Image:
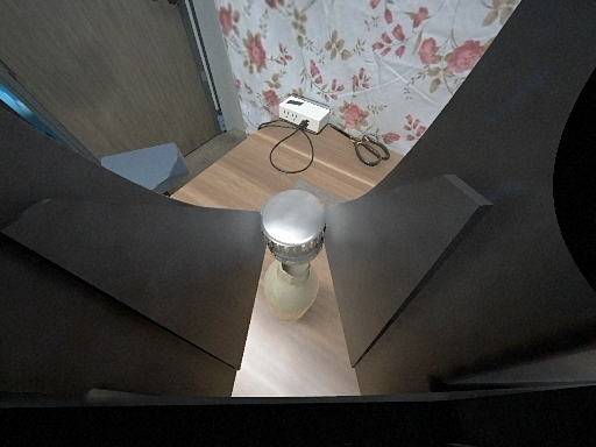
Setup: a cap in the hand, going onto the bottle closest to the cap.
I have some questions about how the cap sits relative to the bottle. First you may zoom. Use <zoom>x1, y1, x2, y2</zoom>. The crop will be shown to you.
<zoom>220, 150, 370, 300</zoom>
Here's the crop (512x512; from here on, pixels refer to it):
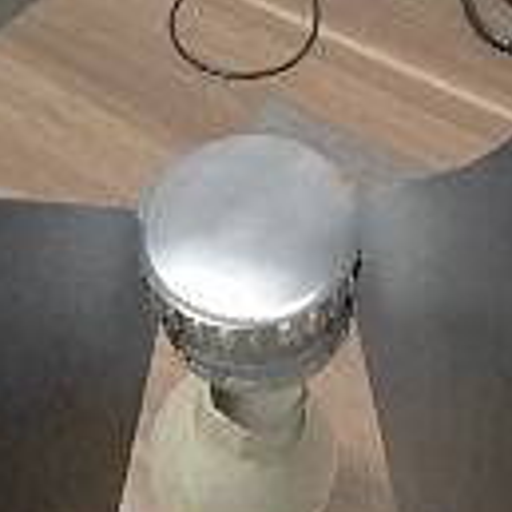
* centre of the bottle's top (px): (254, 382)
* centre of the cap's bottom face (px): (258, 306)
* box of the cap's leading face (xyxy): [167, 227, 351, 396]
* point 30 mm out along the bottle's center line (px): (262, 333)
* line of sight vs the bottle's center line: 21°
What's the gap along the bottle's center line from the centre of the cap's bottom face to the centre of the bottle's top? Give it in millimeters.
Can't tell exactly at this size: roughly 48 to 66 mm. A closer look would help.
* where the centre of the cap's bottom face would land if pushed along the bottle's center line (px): (245, 404)
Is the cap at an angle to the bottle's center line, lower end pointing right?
yes
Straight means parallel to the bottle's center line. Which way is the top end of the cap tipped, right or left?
It's tipped left.
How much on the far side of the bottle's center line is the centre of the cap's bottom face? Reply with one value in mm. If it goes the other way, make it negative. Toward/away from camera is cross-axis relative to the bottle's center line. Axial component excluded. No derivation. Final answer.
-6.2
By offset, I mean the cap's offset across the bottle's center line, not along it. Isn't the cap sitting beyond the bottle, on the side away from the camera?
No
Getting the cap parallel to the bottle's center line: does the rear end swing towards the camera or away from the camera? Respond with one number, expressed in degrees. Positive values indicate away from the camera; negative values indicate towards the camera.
+3
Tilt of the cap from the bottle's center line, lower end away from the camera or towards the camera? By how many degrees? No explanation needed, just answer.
3° away
